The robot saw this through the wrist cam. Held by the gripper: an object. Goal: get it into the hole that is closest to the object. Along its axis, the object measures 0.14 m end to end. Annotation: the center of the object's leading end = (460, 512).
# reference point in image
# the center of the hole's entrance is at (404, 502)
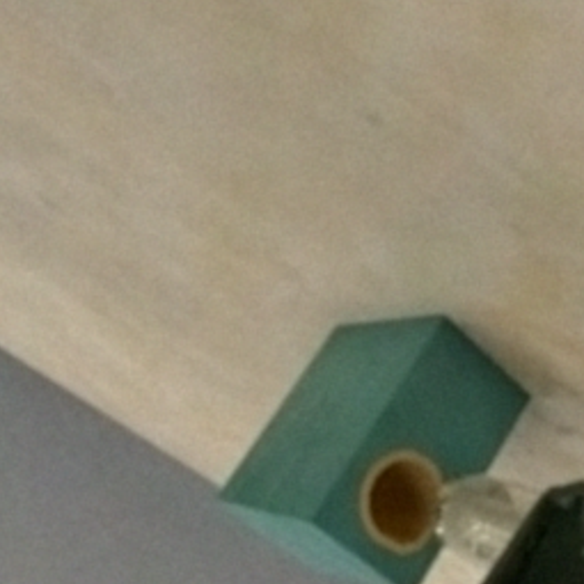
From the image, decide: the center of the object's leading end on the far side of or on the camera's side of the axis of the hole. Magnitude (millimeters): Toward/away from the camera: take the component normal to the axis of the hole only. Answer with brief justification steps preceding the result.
Leading end at (460, 512), hole at (404, 502)
Gap along the axis ≈ 28.9 mm
Pushed straight in, it lands at (375, 497)
Its miss has a component of 28.8 px towards the camera
Scale that way ≈ 4.51 px/mm
Offset = 28.8 / 4.51 = 6.4 mm
Final answer: 6.4 mm to the camera's side
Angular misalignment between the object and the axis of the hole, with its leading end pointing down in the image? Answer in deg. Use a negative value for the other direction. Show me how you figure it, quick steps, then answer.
Leading end at (460, 512)
10 mm back along its center line: (492, 522)
If it were straight, that would be at (496, 518)
The difference has a component of 4.7 px down in the image
At about 6.38 px/mm, that's 4.7 / 6.38 = 0.7 mm
Its back end leans asin(0.7 / 10) = 4° that way, so its leading end points up in the image
Final answer: -4
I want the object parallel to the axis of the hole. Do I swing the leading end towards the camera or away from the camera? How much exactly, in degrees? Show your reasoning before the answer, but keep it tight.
Leading end at (460, 512)
10 mm back along its center line: (492, 522)
If it were straight, that would be at (496, 518)
The difference has a component of 2.3 px towards the camera
At about 5.07 px/mm, that's 2.3 / 5.07 = 0.5 mm
Its back end leans asin(0.5 / 10) = 3° that way, so its leading end points away from the camera
Final answer: 3° towards
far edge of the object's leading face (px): (491, 517)
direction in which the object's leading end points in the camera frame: [-0.53, -0.04, 0.85]
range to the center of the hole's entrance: 20.3 cm
